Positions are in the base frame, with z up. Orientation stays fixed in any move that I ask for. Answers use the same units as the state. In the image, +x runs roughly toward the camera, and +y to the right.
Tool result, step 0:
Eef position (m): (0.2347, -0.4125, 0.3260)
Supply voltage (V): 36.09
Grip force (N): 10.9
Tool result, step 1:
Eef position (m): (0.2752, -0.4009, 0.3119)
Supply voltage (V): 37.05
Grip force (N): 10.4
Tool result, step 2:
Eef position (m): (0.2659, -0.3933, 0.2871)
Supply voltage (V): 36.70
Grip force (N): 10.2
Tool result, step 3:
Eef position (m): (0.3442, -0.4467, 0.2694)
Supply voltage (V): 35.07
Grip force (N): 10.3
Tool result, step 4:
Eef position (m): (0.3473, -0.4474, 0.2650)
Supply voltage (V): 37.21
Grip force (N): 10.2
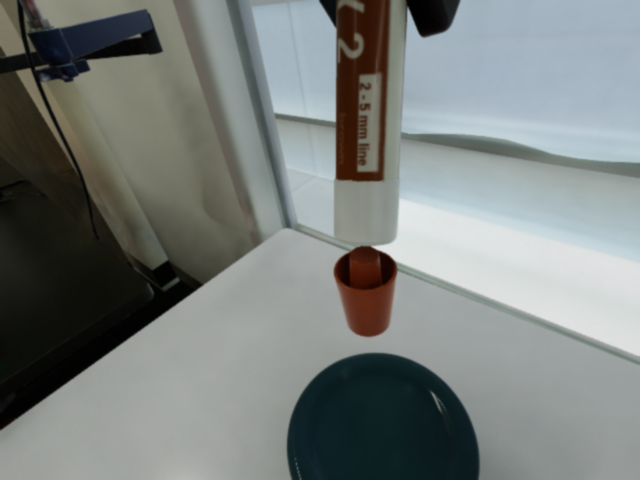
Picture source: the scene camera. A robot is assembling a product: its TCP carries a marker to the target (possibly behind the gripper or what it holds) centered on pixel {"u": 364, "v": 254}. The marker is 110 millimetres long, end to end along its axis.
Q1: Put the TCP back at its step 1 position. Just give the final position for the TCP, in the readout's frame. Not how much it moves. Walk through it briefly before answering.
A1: Now at (0.3473, -0.4474, 0.2650)
Move by (-0.0721, 0.0465, 0.0469)
x: 0.3473 - 0.0721 = 0.2752
y: -0.4474 + 0.0465 = -0.4009
z: 0.2650 + 0.0469 = 0.3119
=> (0.2752, -0.4009, 0.3119)

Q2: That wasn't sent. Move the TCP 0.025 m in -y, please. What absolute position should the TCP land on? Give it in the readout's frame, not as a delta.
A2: (0.3473, -0.4724, 0.2650)

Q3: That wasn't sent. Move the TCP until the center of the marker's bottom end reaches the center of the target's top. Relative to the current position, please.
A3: (0.0014, -0.0005, -0.0046)
